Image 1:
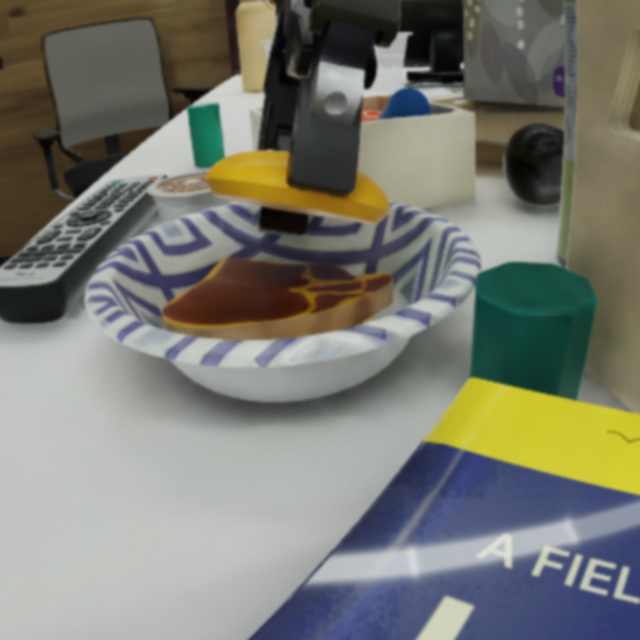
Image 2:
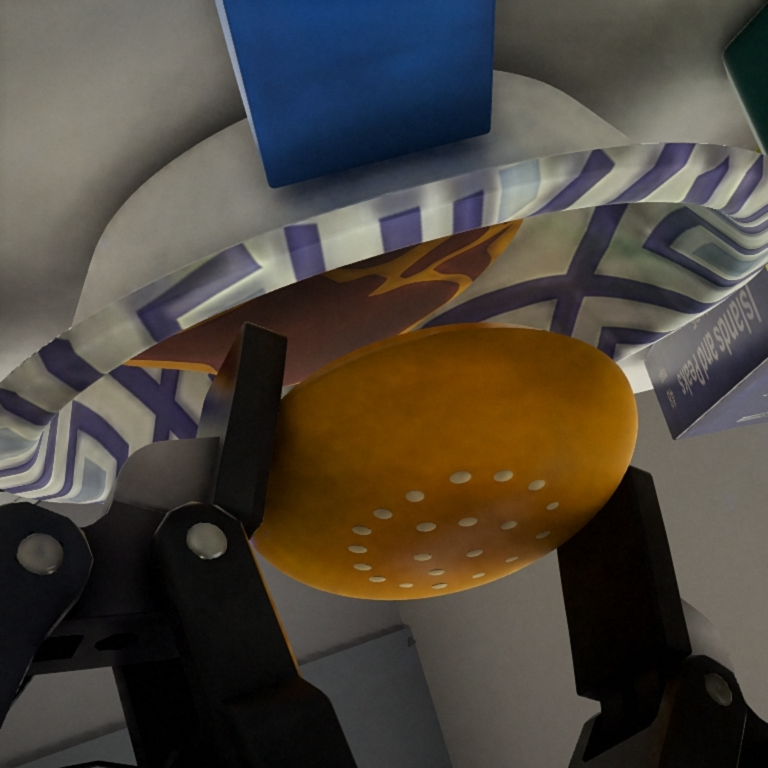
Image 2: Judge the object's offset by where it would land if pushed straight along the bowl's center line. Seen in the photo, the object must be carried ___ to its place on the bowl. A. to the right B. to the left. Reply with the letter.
B
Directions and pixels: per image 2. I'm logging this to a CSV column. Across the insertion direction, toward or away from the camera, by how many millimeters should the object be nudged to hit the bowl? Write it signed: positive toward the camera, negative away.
-7.7
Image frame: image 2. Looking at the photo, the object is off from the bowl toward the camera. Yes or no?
Yes
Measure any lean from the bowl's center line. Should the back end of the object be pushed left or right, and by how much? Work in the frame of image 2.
Right, 2°
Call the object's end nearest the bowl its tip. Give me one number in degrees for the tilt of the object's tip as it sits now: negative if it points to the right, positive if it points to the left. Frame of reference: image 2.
-2°
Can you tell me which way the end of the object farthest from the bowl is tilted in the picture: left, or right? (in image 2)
Left
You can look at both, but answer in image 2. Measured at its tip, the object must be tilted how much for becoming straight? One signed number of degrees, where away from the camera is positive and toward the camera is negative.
-25°
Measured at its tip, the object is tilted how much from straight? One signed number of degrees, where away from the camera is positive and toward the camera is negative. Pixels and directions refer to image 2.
+25°
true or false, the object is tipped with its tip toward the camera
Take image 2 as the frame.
false
